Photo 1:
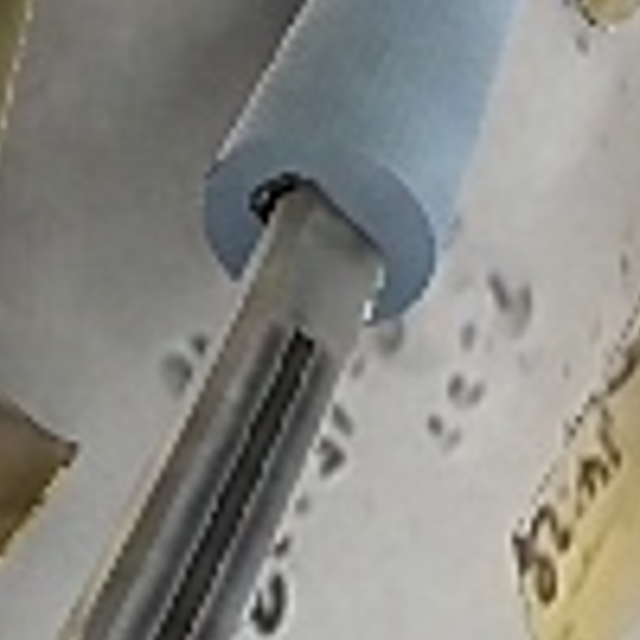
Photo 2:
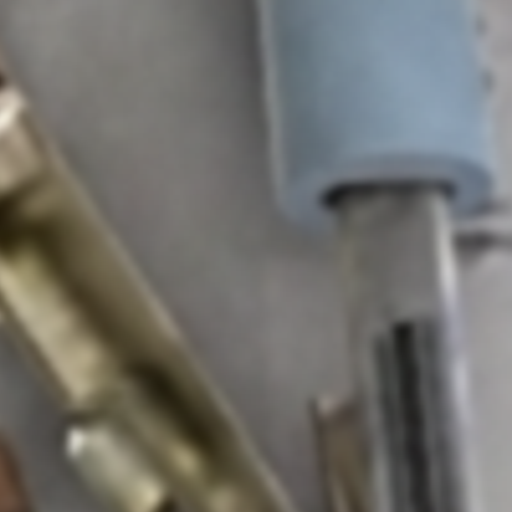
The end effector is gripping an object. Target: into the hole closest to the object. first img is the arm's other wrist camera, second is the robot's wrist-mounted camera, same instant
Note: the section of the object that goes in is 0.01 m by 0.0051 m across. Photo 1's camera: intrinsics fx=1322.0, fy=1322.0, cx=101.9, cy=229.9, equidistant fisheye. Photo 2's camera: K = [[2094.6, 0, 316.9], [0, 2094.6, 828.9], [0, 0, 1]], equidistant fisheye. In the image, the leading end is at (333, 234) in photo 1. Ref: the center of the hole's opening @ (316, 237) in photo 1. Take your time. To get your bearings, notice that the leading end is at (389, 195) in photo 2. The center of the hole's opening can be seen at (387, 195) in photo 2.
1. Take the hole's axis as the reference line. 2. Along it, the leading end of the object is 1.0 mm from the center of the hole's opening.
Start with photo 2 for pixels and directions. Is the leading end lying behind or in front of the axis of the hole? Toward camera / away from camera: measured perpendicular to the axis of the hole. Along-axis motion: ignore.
in front
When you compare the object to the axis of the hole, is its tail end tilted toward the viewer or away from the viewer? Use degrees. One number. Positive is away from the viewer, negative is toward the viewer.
1
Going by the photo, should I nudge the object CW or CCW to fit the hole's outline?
Nudge it 11° CW.
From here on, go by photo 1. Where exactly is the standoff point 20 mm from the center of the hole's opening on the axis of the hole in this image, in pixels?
(237, 413)
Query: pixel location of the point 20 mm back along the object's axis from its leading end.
(253, 416)
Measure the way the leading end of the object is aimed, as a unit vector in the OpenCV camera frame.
[0.40, -0.63, 0.67]
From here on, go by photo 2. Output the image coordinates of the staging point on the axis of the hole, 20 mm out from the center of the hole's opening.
(408, 399)
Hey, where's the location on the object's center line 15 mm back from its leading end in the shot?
(406, 349)
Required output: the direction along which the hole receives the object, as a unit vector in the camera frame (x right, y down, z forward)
[-0.09, -0.99, 0.09]
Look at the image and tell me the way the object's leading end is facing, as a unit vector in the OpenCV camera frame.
[-0.09, -0.99, 0.08]
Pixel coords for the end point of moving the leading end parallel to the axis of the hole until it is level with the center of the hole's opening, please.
(388, 185)
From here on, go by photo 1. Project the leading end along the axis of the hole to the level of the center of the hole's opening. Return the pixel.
(336, 227)
